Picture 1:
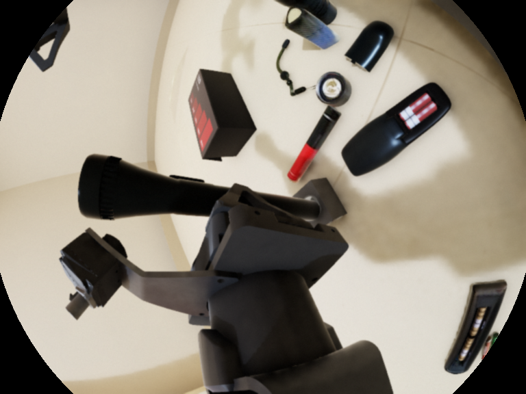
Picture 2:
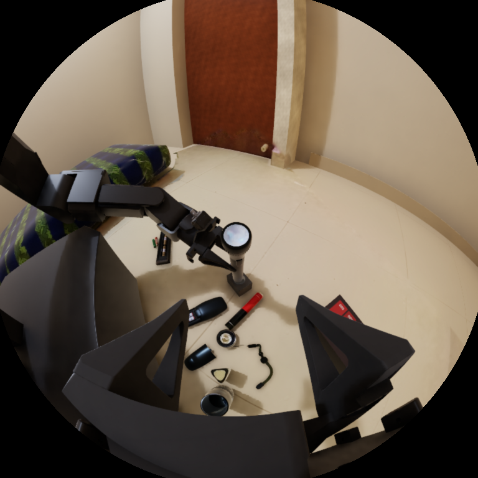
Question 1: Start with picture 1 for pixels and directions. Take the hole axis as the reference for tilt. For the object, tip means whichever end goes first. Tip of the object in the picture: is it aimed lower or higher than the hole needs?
lower
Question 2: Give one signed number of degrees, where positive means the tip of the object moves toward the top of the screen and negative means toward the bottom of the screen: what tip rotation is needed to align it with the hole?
14
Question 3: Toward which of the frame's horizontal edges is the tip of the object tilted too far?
Toward the bottom edge
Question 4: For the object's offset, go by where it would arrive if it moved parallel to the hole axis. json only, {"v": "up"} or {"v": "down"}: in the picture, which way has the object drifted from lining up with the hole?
{"v": "down"}
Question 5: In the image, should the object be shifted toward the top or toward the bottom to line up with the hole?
Toward the top
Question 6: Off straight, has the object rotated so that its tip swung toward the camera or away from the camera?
Away from the camera
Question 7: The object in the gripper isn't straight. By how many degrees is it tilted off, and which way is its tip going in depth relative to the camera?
6°, tip away from the camera
